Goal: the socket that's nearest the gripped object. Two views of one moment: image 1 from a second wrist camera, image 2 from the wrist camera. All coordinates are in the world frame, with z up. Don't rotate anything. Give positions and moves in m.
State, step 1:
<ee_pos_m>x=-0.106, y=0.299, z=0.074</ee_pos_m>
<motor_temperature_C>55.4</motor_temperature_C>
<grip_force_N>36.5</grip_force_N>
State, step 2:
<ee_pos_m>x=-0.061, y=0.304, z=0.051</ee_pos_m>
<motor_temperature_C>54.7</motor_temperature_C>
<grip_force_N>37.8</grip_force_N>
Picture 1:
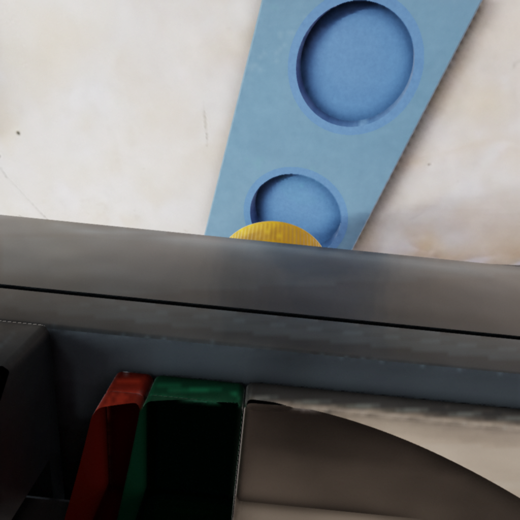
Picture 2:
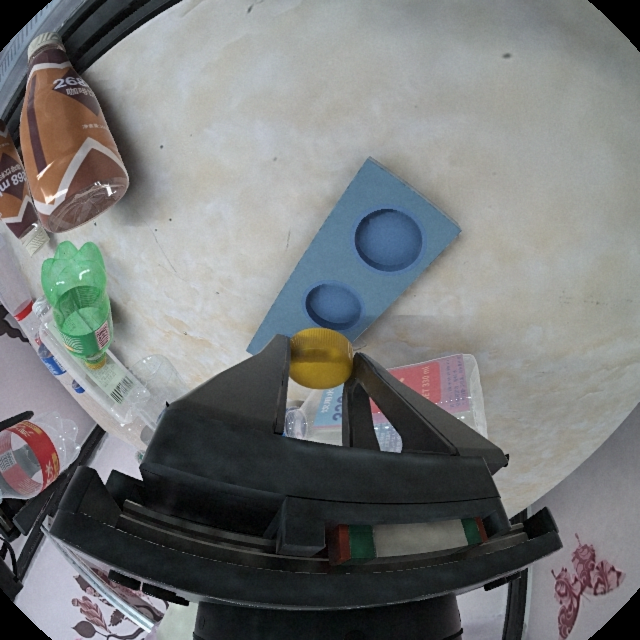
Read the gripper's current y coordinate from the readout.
0.304
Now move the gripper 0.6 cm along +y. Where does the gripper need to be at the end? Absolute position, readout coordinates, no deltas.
x=-0.061, y=0.310, z=0.051
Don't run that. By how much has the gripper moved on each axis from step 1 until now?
x=0.045, y=0.005, z=-0.023
